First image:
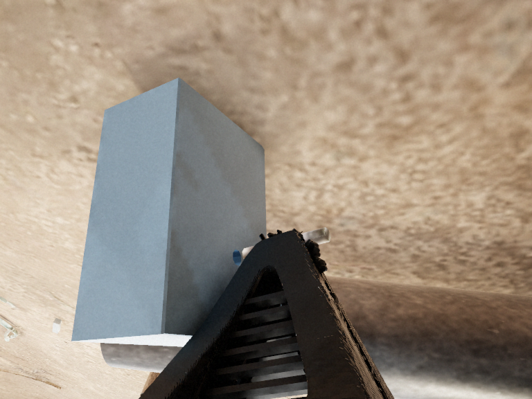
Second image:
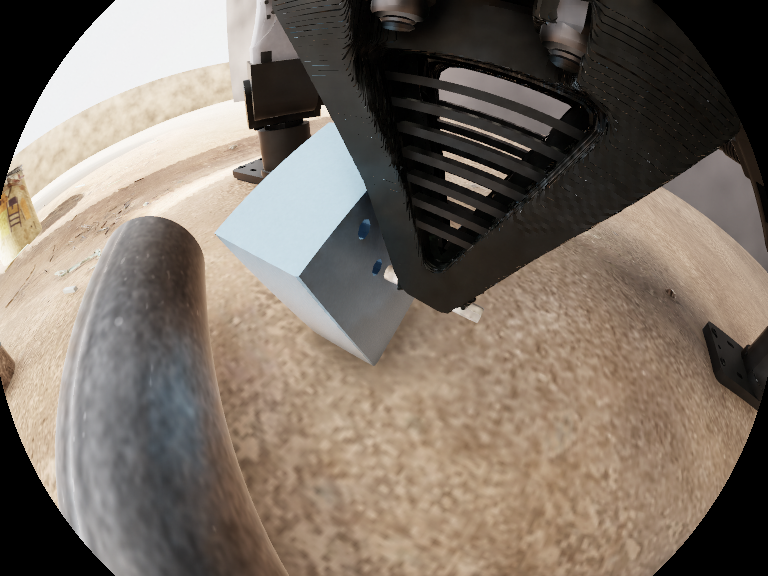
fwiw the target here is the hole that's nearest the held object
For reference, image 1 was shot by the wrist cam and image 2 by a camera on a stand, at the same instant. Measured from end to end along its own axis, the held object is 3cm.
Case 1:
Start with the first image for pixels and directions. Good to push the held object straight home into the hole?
Not yet. Swing the held object's rear end 4° down in the image, pivoting on its leading end. Then slide it straight in.
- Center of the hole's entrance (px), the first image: [237, 257]
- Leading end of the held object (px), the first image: [245, 255]
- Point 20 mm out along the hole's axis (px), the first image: [290, 248]
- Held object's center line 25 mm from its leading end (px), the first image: [313, 237]
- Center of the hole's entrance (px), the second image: [377, 267]
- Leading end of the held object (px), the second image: [387, 271]
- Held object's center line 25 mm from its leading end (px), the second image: [465, 308]
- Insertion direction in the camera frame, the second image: [-0.85, -0.37, 0.37]
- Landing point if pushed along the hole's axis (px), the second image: [377, 267]
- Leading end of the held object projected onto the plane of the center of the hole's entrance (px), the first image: [236, 256]
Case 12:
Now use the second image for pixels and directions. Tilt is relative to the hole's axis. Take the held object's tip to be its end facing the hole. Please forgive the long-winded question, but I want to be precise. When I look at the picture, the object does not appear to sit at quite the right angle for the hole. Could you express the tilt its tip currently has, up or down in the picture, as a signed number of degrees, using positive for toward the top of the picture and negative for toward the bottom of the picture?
+3°
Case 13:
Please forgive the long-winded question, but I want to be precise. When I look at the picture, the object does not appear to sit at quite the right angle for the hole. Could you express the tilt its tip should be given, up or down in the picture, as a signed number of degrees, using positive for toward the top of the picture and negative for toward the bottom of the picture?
-3°
